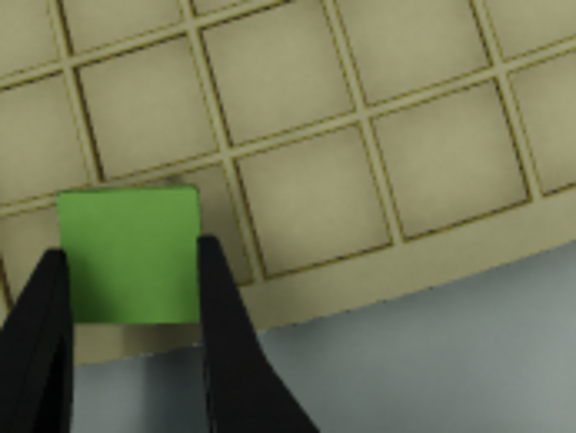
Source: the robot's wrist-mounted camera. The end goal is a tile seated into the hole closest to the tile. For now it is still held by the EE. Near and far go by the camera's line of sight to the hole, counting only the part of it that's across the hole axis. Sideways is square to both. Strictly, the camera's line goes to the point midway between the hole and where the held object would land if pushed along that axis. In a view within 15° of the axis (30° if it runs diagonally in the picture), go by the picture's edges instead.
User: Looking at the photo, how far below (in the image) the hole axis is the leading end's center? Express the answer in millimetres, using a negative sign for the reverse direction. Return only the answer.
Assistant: -0.7

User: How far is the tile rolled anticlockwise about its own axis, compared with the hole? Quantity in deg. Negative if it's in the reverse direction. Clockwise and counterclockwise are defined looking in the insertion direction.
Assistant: -12

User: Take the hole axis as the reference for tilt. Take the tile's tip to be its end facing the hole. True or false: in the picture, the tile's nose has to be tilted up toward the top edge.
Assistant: False
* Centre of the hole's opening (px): (176, 237)
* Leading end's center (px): (133, 253)
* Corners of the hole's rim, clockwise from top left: (103, 193), (221, 162), (252, 281), (132, 308)
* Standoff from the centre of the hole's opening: 26.9 mm
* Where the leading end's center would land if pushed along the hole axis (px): (173, 235)
